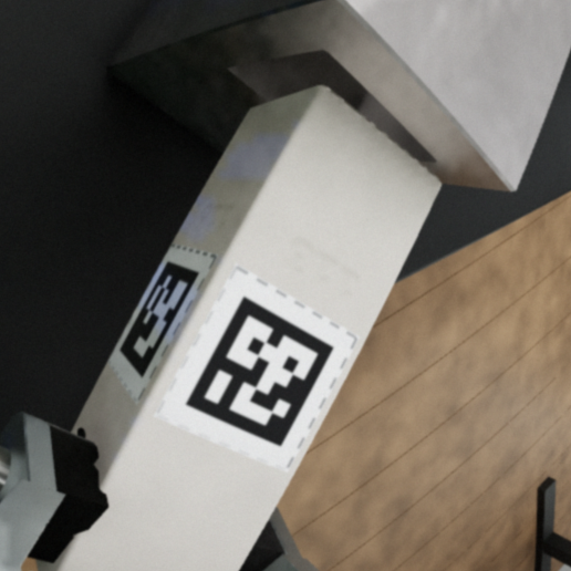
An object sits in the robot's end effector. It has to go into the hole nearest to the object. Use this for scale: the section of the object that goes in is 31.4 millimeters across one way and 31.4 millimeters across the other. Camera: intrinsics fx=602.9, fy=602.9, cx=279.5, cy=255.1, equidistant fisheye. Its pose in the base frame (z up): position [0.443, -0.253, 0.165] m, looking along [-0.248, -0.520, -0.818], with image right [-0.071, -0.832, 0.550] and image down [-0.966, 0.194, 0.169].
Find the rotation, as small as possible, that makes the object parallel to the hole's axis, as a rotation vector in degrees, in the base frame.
[0, 0, 0]
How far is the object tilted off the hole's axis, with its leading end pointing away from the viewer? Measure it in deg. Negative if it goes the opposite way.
0
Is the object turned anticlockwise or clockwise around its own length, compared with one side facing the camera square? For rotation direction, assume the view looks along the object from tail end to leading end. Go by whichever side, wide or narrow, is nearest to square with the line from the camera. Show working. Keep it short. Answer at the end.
Across its leading end, its midline runs from (282, 94) to (396, 182)
Square to the camera, that would run from (273, 104) to (411, 178)
So it's rolled about 25° clockwise
So: Clockwise
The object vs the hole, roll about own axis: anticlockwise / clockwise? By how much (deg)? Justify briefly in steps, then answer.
Across its leading end, its midline runs from (282, 94) to (396, 182)
Matched to the hole, that would run from (289, 93) to (388, 182)
So it's rolled about 9° anticlockwise
So: Anticlockwise, 9°
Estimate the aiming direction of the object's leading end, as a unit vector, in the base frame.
[0.77, -0.63, -0.01]
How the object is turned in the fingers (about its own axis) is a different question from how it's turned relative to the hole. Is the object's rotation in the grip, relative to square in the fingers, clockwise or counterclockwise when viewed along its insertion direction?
Counterclockwise
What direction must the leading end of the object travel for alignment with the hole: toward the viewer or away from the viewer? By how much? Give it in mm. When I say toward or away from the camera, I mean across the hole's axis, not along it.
Toward, 6.2 mm
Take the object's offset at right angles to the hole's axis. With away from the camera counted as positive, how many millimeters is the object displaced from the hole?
6.2 mm
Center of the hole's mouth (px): (328, 111)
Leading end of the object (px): (342, 140)
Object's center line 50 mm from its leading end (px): (221, 365)
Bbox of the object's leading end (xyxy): [250, 81, 445, 183]
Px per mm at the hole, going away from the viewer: 2.0
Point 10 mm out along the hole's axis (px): (304, 155)
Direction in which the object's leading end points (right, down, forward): [0.47, -0.87, 0.14]
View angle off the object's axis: 69°
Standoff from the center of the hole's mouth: 1.6 mm
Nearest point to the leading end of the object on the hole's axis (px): (325, 118)
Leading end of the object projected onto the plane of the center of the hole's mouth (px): (346, 134)
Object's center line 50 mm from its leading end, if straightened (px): (221, 365)
